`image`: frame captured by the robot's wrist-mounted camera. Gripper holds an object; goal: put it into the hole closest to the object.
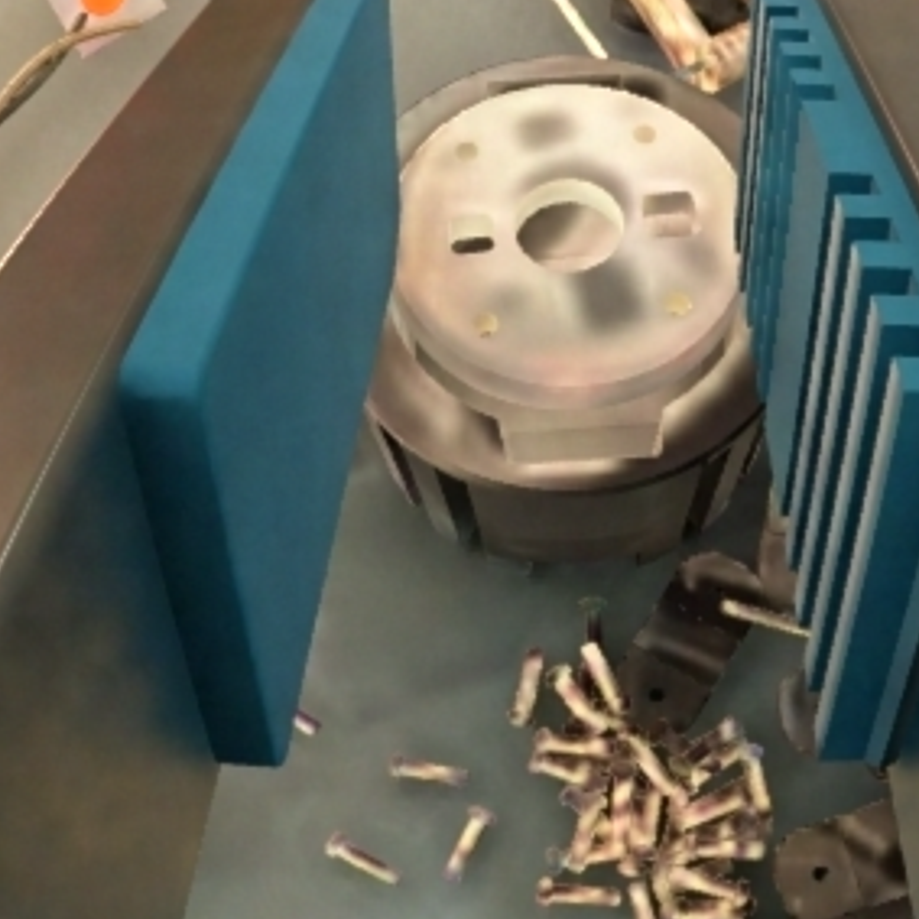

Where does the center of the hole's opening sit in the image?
(567, 255)

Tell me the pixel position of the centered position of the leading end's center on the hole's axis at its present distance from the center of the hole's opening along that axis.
(563, 49)

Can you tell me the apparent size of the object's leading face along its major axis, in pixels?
360

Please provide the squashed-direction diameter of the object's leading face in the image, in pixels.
304

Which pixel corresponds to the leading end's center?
(568, 246)

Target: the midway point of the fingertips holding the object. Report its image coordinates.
(569, 105)

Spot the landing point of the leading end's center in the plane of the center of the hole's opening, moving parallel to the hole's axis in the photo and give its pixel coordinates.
(570, 415)

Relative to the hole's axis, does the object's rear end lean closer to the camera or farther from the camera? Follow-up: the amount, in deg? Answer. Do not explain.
5° farther

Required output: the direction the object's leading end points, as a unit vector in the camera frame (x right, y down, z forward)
[0.03, 0.47, 0.88]

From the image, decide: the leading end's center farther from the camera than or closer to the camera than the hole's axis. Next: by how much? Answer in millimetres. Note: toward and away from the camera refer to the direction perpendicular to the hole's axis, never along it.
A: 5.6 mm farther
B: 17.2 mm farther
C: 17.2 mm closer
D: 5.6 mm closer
C

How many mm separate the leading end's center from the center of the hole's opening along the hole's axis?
35.5 mm
